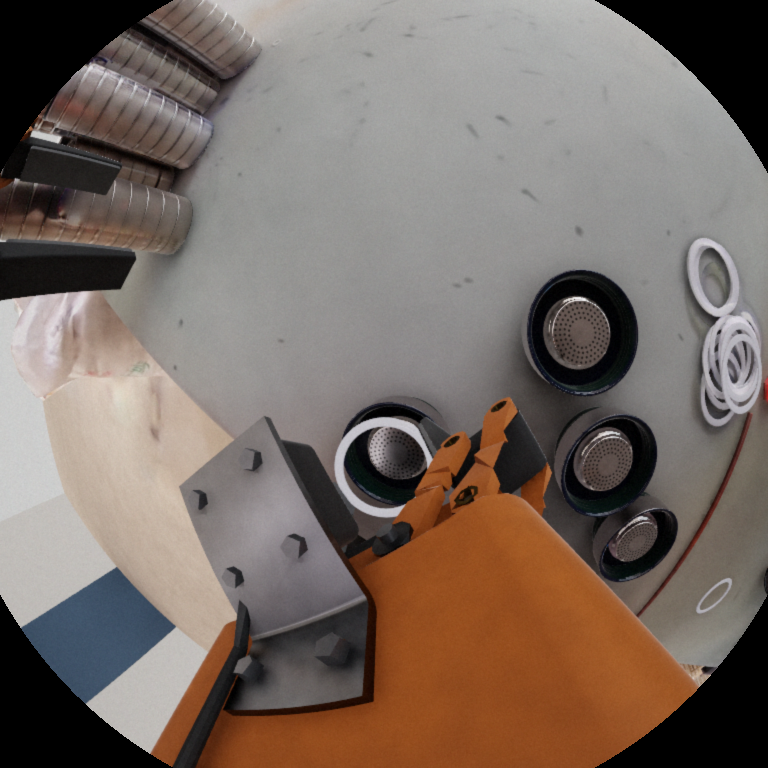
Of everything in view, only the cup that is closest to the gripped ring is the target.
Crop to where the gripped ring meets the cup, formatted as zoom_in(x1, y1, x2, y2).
zoom_in(240, 360, 460, 580)
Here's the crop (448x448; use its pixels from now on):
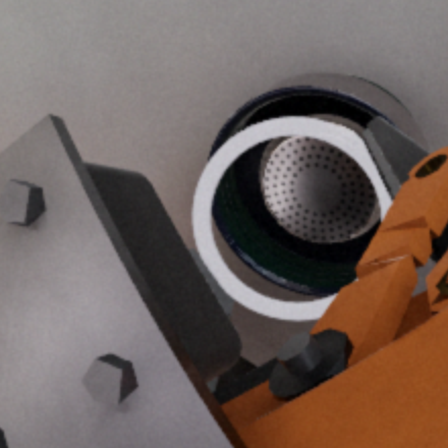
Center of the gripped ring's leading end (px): [294, 220]
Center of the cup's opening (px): [312, 199]
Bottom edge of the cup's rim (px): [310, 292]
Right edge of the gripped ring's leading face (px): [399, 229]
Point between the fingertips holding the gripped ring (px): [294, 213]
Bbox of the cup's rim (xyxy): [210, 92, 422, 292]
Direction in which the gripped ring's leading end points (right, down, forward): [0.13, 0.10, 0.99]
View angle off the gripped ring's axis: 12.5°
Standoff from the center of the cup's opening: 9.9 mm
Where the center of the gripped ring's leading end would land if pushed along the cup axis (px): [304, 206]
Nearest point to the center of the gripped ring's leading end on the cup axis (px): [302, 213]

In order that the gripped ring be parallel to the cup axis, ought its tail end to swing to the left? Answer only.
Yes

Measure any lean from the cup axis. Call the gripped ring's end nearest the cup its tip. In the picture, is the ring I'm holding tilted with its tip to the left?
Yes

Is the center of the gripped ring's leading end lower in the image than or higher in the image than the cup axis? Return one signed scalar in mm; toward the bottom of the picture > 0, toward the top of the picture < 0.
2.7

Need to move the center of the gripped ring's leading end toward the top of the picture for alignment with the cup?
Yes

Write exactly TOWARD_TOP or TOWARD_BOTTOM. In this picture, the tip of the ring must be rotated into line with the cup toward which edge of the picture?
TOWARD_TOP

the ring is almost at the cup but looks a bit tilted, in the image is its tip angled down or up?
its tip is angled down.
